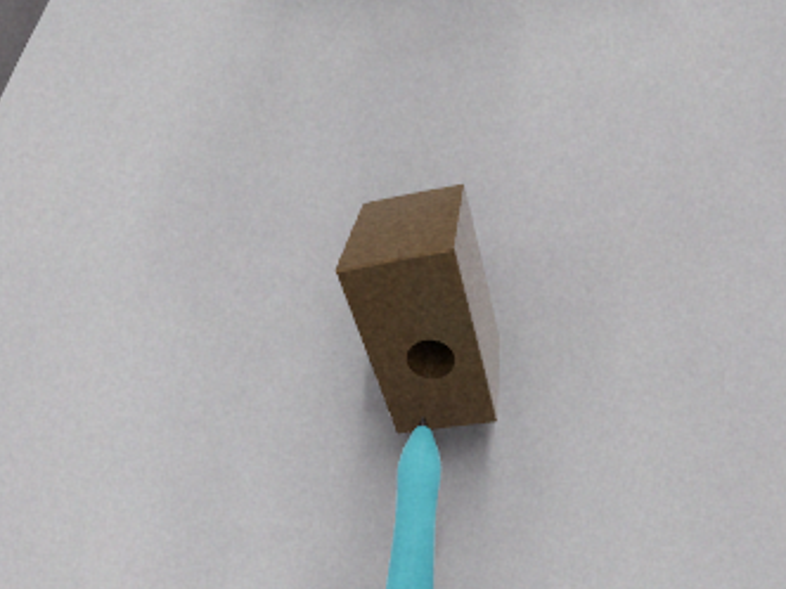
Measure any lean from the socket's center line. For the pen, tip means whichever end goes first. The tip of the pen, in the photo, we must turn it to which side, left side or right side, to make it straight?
right
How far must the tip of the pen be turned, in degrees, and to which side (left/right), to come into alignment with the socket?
2 degrees, right
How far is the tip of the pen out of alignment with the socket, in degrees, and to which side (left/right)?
2 degrees, left
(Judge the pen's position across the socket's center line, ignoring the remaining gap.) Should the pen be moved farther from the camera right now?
No
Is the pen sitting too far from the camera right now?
Yes
